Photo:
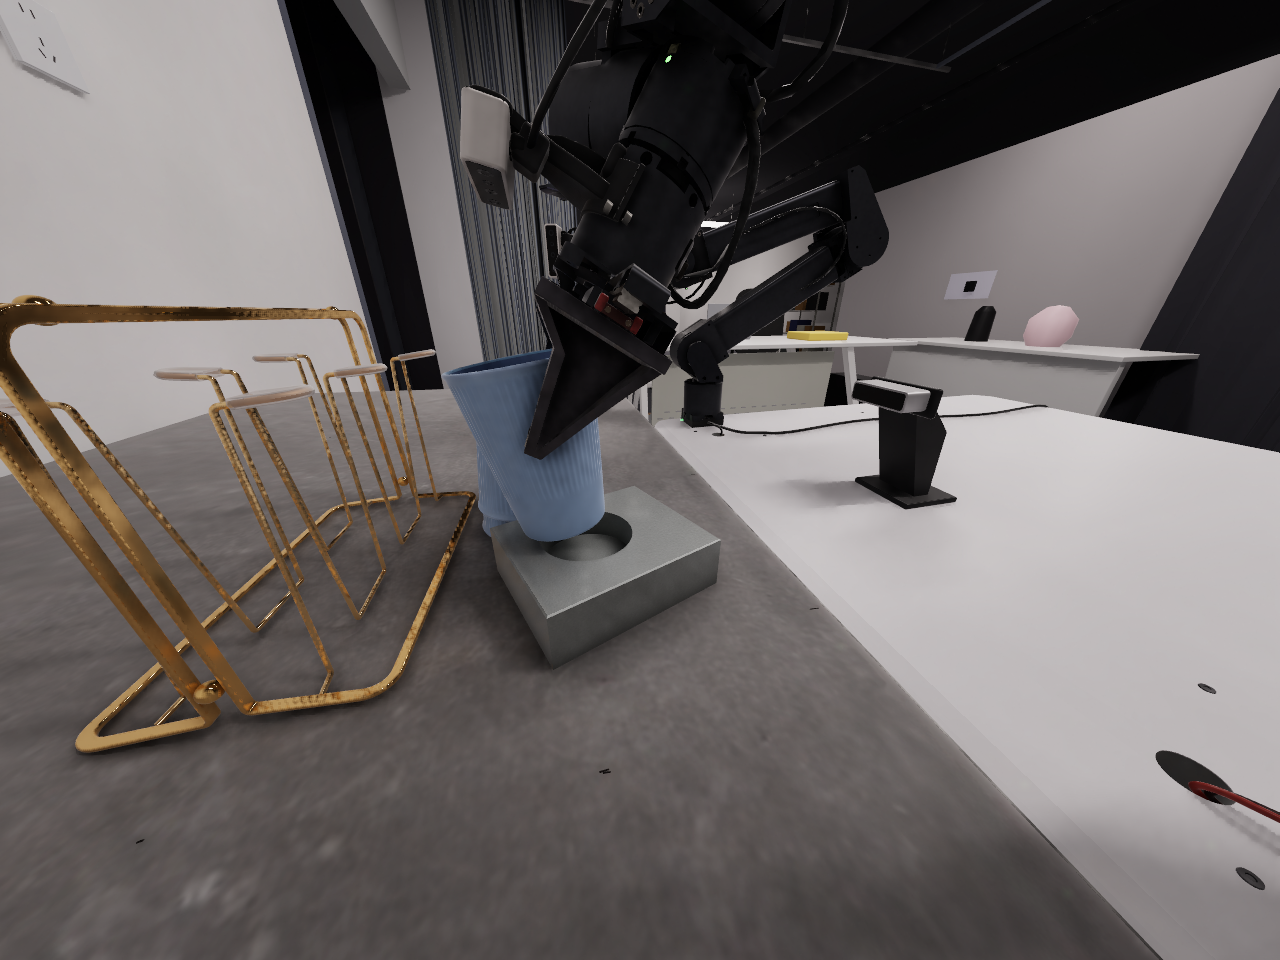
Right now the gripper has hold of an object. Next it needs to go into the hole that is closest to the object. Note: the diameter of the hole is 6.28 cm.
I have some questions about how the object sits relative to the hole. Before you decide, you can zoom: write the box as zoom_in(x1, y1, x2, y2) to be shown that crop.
zoom_in(380, 310, 710, 640)
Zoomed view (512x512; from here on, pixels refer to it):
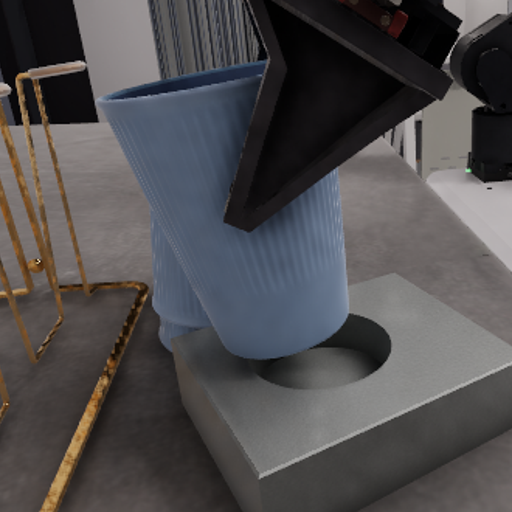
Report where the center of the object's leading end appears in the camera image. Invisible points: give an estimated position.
(287, 323)
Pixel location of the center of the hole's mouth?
(320, 346)
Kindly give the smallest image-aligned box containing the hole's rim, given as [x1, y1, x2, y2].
[247, 311, 391, 389]
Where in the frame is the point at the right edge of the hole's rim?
(390, 339)
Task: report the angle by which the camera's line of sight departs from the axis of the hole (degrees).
58
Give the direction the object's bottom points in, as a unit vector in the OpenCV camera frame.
[0.17, 0.90, 0.41]
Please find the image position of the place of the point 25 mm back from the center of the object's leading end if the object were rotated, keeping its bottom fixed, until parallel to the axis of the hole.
(282, 272)
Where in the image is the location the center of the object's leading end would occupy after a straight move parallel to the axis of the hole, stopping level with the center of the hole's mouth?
(288, 338)
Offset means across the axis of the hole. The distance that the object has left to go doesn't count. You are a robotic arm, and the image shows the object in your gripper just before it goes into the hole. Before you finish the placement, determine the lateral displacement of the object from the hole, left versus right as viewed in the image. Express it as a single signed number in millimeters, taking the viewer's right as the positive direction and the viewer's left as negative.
-13.6 mm
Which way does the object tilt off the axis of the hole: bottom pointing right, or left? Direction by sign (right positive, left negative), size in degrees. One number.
10
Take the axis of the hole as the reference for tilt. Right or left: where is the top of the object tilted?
left
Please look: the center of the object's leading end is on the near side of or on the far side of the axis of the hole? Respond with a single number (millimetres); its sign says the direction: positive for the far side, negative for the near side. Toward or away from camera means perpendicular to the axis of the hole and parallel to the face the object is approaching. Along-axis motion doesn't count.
8.8
